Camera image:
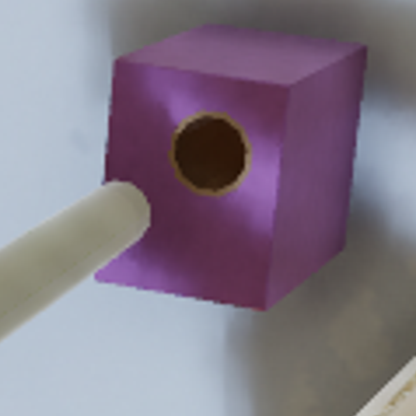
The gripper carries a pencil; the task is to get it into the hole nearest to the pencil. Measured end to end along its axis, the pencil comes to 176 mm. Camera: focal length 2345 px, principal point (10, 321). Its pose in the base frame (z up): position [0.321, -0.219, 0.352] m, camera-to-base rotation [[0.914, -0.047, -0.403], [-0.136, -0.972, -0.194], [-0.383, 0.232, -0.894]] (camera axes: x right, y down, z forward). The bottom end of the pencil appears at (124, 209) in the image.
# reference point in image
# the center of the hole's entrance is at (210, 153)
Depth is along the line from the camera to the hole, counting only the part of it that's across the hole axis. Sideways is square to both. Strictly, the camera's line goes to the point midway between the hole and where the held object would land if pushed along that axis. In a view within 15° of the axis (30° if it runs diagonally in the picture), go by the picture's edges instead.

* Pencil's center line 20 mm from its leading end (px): (64, 250)
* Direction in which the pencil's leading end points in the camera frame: [0.36, -0.26, 0.90]
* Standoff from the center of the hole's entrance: 20 mm
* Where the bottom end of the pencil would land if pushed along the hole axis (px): (181, 177)

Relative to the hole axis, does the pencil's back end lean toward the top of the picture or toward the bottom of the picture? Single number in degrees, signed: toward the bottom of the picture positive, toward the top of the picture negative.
2

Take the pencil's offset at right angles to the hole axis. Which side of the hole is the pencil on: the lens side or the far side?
the far side

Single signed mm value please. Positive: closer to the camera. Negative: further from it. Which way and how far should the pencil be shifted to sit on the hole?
5

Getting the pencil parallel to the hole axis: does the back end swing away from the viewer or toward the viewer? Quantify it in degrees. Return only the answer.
1° away

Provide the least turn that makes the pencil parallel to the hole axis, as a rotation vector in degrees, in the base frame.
[-1, -1, 0]

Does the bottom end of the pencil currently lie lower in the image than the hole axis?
Yes

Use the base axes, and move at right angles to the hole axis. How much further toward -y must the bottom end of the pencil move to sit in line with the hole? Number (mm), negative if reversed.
-3

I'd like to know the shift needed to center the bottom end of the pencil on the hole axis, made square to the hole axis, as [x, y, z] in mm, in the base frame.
[4.1, 2.7, 0.0]
